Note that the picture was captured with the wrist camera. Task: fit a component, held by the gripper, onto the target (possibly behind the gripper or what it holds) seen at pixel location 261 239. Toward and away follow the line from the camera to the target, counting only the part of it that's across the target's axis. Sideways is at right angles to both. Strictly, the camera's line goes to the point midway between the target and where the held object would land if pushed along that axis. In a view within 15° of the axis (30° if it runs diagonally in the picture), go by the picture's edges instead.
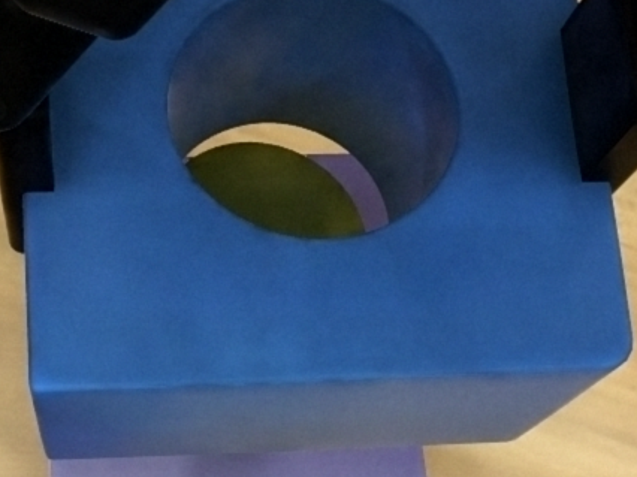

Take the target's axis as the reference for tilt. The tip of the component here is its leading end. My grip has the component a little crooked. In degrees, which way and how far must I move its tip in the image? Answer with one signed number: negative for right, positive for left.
4°
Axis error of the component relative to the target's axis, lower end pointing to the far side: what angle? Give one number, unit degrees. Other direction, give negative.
2
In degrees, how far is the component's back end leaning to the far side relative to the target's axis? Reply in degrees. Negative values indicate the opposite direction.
-2
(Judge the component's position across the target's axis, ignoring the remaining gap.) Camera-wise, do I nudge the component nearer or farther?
farther
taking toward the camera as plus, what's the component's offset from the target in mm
+1.7 mm
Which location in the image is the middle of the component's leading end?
(269, 226)
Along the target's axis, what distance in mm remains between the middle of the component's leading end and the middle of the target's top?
8.8 mm
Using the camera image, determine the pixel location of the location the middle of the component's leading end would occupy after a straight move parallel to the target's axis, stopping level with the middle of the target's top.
(258, 248)
